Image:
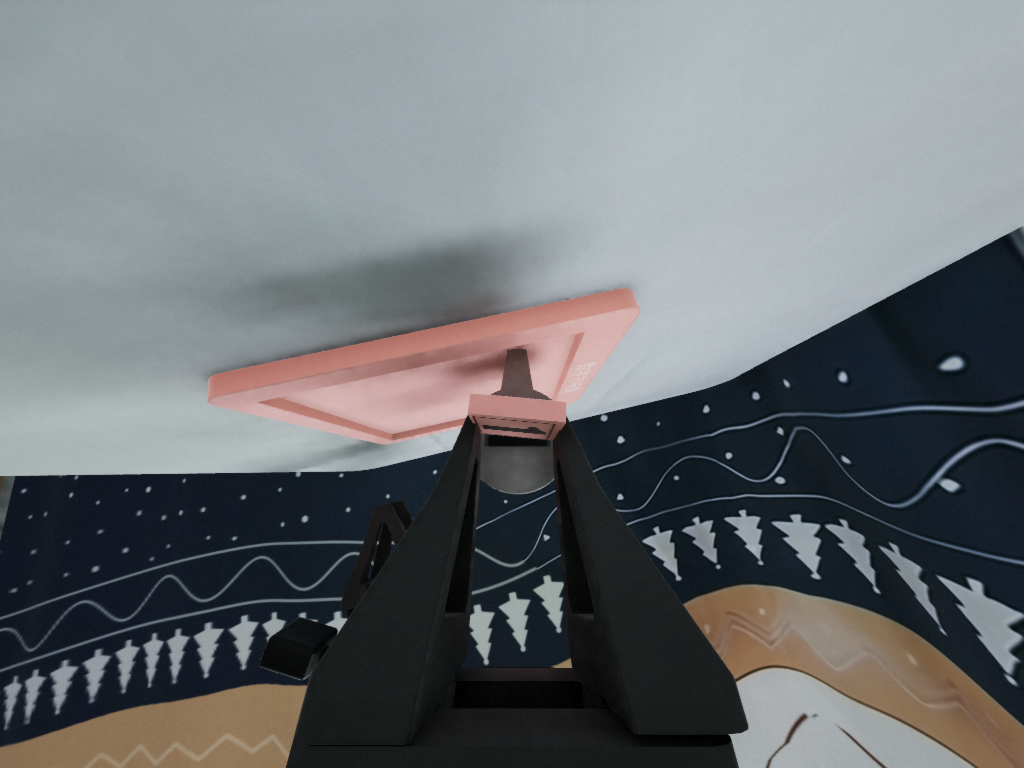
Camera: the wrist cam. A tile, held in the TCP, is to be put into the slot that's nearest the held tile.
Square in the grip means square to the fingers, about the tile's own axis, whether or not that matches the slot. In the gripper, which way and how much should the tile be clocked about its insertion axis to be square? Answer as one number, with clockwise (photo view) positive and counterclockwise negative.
-6°
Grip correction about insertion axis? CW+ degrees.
-6°
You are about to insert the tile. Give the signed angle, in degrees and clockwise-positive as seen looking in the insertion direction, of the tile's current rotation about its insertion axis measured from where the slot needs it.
+5°
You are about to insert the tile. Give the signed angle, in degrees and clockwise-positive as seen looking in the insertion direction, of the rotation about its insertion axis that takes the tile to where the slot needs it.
-5°
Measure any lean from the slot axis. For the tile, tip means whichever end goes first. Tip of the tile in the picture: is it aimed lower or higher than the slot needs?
lower
